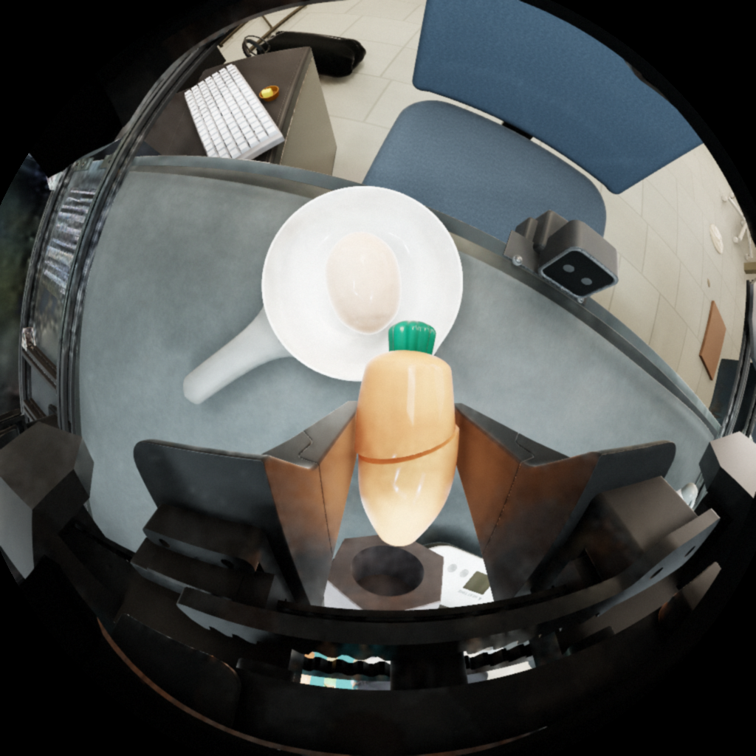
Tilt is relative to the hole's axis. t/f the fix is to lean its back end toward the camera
true

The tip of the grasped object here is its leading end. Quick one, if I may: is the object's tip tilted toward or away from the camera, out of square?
Toward

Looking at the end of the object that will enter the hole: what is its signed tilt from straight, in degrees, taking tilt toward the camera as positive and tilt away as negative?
12°

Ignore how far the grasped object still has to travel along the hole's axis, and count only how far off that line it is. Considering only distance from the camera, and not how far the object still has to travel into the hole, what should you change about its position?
Move it farther from the camera

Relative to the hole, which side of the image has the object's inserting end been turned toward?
Right

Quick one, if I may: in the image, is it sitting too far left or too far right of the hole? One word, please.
right
